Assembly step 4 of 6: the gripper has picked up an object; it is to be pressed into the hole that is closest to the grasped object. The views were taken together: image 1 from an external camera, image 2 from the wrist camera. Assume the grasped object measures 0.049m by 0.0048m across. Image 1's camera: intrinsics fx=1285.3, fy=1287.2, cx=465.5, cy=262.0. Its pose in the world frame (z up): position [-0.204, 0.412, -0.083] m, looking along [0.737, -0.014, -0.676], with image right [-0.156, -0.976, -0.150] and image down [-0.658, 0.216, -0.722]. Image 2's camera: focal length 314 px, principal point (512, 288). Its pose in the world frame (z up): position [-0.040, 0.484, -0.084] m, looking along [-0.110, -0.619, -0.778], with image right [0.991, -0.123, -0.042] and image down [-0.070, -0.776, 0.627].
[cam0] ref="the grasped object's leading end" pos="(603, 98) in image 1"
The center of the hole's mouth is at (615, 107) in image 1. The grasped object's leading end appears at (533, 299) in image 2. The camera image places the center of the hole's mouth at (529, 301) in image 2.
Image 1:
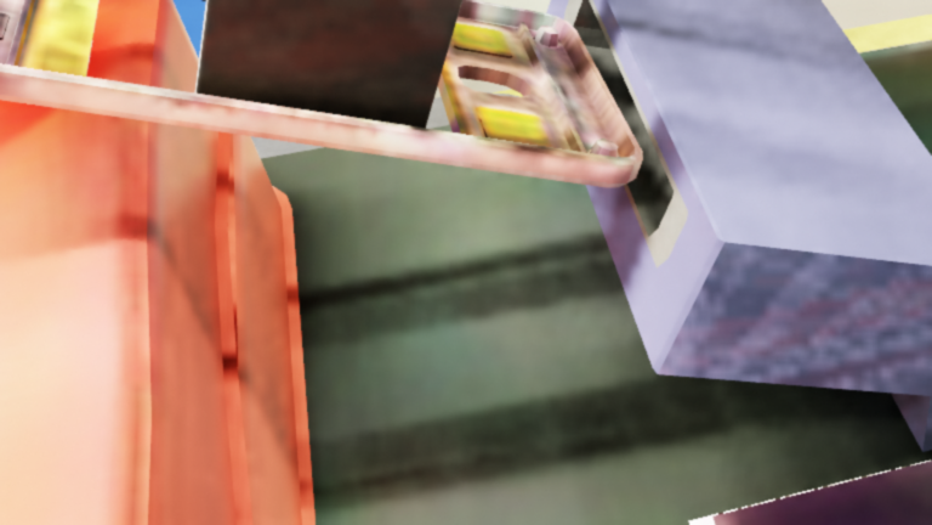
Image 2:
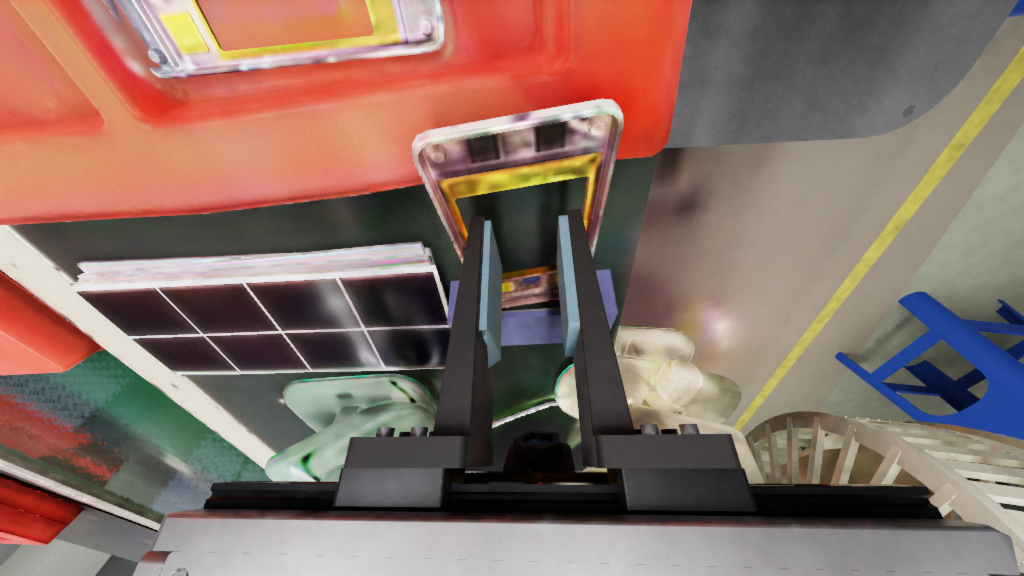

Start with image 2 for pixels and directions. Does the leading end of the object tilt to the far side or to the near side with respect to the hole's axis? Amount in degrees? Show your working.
If it were straight, the object would be seen about 25° from end-on
It's seen about 25° from end-on
Its back end leans 25 - 25 = 0°
So: 0 deg
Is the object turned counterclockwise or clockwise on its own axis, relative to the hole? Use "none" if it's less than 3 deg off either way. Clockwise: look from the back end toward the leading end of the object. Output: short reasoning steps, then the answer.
Across its leading end, its midline runs from (487, 306) to (580, 292)
Matched to the hole, that would run from (487, 301) to (581, 296)
So it's rolled about 6° counterclockwise
So: counterclockwise
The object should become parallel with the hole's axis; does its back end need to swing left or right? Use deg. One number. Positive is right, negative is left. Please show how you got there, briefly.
Leading end at (533, 299)
50 mm back along its center line: (527, 239)
If it were straight, that would be at (523, 238)
The difference has a component of 3.2 px right
At about 2.88 px/mm, that's 3.2 / 2.88 = 1.1 mm
Its back end leans asin(1.1 / 50) = 1° that way, so its leading end points left
So: -1
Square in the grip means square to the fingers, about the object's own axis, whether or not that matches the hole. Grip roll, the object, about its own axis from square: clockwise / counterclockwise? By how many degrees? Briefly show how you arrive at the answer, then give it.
Across its leading end, its midline runs from (487, 306) to (580, 292)
Square in the fingers, that would run from (487, 301) to (581, 296)
So it's rolled about 7° counterclockwise
So: 7 deg counterclockwise
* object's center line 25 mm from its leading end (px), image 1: (445, 72)
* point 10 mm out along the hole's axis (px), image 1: (553, 98)
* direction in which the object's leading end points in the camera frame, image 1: [0.95, 0.12, 0.28]
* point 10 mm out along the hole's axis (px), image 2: (527, 292)
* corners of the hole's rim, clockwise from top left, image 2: (477, 296), (583, 289), (585, 305), (476, 312)
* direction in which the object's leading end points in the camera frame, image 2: [0.11, 0.45, 0.89]
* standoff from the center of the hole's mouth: 1.4 mm
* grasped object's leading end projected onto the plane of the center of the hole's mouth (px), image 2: (533, 300)
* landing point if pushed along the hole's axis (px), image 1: (611, 99)
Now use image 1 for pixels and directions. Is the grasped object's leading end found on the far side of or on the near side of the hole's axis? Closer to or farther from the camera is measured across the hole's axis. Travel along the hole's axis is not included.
far side
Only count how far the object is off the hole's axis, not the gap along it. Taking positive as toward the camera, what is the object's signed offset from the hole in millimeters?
-1.9 mm
